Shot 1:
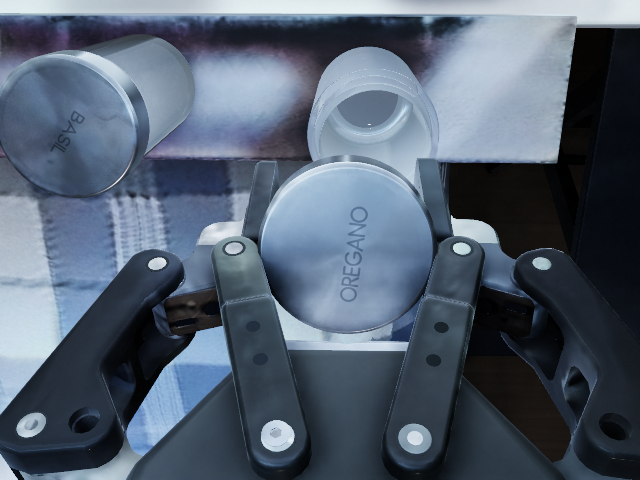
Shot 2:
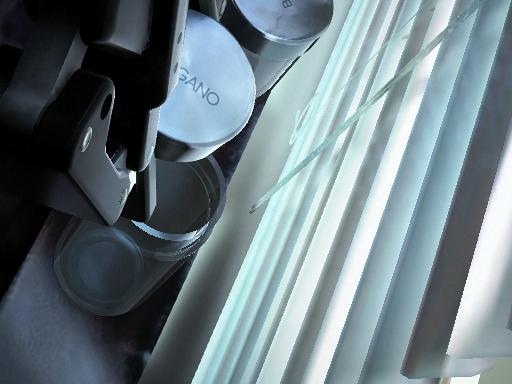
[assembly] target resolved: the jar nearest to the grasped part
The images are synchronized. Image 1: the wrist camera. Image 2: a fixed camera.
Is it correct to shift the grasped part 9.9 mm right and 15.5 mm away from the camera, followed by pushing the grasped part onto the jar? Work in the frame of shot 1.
No. That move goes the wrong way. Swing the grasped part's back end 6 deg away from the camera, pivoting on its leading end. Move the grasped part 9.9 mm right and 15.5 mm towards the camera. Then slide it straight on.
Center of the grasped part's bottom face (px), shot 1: [346, 237]
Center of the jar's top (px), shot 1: [374, 146]
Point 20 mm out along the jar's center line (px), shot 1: [377, 164]
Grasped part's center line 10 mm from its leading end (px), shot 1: [347, 248]
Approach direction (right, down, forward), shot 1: [0.04, -0.37, 0.93]
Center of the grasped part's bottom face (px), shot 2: [169, 92]
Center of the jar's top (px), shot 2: [171, 184]
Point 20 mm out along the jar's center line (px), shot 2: [191, 160]
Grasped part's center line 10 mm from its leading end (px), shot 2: [182, 78]
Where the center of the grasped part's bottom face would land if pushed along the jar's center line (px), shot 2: [137, 140]
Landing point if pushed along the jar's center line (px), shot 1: [346, 197]
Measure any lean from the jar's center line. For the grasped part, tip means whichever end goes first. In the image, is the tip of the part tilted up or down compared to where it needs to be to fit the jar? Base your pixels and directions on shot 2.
up
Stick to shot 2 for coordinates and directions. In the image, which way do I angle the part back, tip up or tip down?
Tip down
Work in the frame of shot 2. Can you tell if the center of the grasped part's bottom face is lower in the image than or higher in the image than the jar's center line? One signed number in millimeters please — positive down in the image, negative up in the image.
-13.8
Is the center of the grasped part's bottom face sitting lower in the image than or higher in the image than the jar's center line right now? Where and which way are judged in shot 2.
Higher
